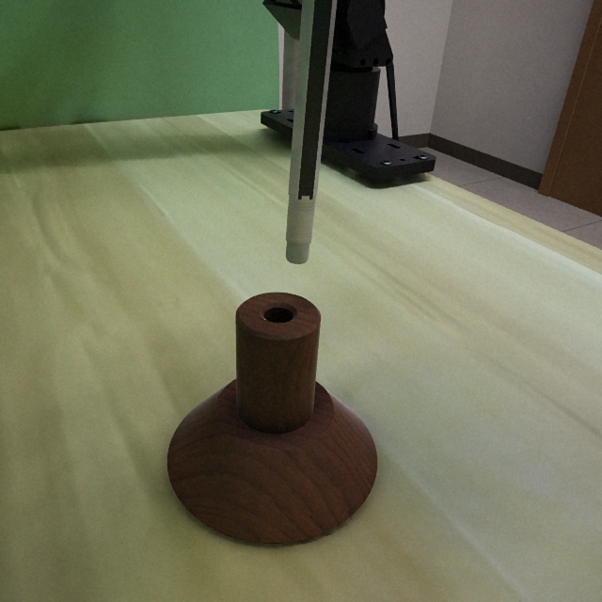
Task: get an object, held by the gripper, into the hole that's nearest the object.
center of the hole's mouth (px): [278, 312]
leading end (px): [296, 260]
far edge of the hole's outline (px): [279, 303]
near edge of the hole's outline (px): [278, 321]
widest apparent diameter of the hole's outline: 34 px
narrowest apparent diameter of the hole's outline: 18 px
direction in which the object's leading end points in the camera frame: [-0.08, 0.85, 0.53]
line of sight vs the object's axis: 62°
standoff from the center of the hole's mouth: 17.4 mm
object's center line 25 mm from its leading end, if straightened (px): [301, 176]
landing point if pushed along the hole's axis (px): [294, 311]
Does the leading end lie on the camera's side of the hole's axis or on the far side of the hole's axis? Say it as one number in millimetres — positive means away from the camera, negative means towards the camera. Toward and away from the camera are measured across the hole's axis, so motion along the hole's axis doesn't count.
1.1
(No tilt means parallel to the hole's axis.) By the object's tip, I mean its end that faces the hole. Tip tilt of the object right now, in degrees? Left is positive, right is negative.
+2°
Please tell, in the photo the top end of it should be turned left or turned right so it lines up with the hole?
left
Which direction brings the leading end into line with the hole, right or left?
left
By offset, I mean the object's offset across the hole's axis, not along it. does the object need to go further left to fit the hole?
yes
